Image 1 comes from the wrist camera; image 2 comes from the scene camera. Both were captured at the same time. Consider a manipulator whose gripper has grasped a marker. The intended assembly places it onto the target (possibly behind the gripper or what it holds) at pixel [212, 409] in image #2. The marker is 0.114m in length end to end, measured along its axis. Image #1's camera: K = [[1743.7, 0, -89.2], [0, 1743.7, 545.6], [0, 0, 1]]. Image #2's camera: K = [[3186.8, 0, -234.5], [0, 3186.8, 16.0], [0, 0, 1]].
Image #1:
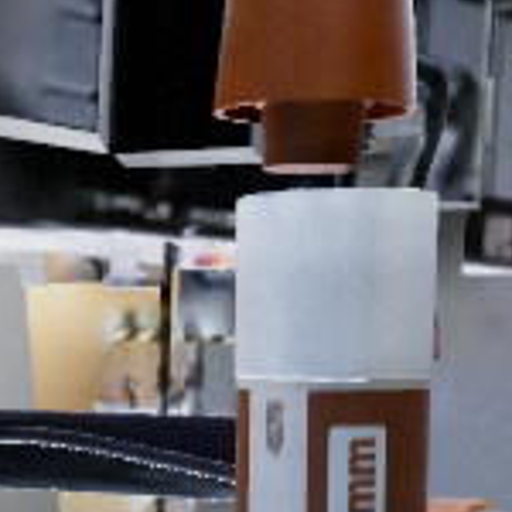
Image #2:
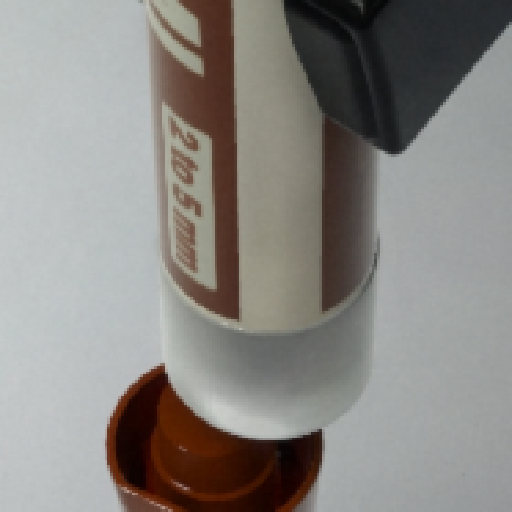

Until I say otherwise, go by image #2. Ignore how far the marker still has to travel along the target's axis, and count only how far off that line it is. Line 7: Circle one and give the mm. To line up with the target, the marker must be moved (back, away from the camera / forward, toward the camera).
Forward, toward the camera, 3.8 mm
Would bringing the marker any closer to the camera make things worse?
No
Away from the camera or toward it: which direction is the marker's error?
Away from the camera.
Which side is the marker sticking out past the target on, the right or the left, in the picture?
right
